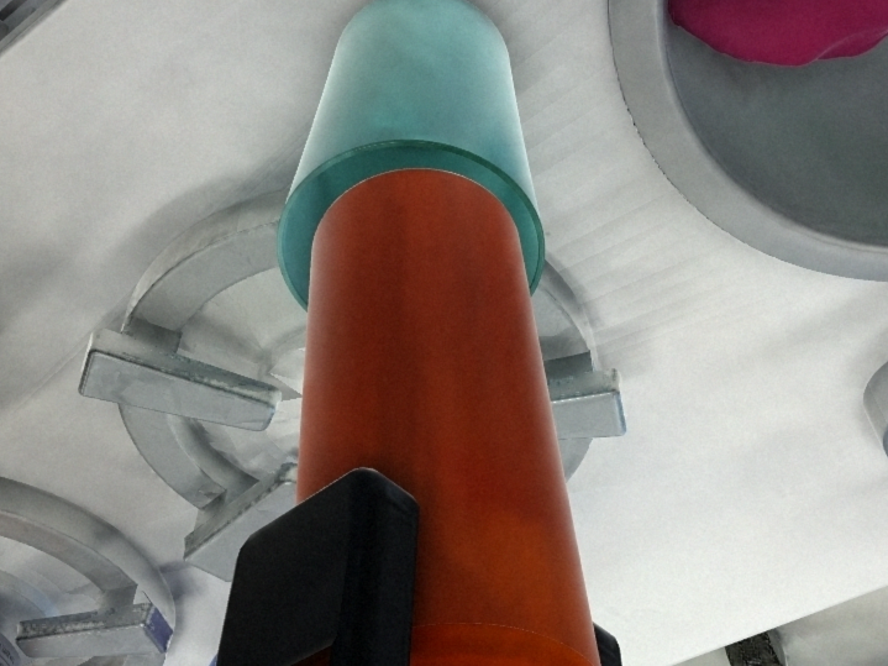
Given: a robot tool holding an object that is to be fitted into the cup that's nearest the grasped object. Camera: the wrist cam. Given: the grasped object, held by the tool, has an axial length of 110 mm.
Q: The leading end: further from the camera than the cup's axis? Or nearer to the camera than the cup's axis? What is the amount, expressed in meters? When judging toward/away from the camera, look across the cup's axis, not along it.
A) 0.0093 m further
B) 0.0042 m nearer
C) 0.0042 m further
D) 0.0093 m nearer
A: D

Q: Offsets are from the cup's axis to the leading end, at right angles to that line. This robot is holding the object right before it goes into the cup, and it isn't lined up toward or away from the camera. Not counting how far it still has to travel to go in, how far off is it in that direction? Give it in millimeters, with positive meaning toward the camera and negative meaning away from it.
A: +9.3 mm

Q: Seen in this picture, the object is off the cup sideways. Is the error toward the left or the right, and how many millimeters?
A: Toward the right, 0.9 mm

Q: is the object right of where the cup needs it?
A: yes

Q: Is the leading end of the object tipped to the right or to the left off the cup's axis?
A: Left

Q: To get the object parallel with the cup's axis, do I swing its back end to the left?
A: Yes
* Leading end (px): [416, 252]
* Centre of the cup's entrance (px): [410, 256]
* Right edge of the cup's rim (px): [538, 264]
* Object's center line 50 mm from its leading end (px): [430, 487]
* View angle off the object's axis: 37 degrees
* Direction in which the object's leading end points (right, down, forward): [-0.07, -0.64, 0.76]
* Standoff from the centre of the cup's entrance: 0.0108 m
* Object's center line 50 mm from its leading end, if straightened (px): [402, 489]
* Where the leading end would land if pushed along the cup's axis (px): [418, 213]
